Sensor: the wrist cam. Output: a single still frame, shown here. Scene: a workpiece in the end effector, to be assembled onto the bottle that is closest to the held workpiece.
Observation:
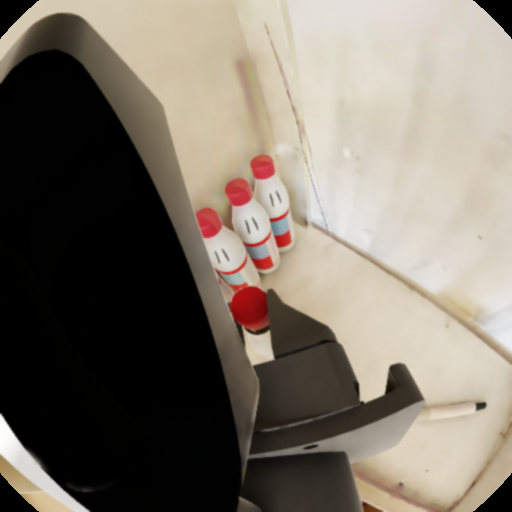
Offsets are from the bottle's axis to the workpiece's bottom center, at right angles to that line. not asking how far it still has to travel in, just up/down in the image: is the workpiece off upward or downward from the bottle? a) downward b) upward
b
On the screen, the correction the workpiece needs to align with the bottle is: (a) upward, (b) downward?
(b) downward
